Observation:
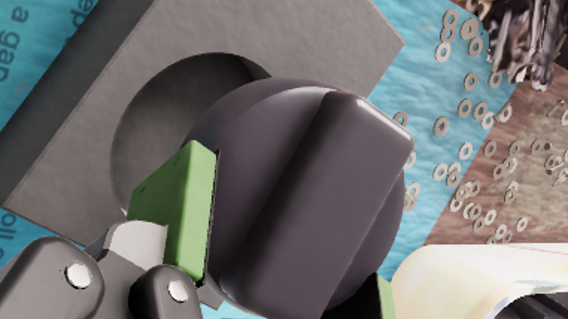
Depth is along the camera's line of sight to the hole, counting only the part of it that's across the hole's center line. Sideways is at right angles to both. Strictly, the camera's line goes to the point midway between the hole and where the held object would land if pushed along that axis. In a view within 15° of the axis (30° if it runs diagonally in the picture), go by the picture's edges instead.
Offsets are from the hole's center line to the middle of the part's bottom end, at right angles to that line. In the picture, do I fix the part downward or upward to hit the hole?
Fix it downward in the picture.
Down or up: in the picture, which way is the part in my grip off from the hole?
up
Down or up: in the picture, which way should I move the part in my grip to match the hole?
down
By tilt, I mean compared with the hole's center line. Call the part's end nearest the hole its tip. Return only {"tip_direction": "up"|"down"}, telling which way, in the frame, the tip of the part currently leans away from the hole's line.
{"tip_direction": "down"}
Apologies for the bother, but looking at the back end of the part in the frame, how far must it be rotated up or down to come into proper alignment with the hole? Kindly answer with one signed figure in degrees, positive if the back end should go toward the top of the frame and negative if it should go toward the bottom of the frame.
-4°
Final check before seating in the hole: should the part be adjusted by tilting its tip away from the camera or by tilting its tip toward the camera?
It should be adjusted by tilting its tip 14° toward the camera.
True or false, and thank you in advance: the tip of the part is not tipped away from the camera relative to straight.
False
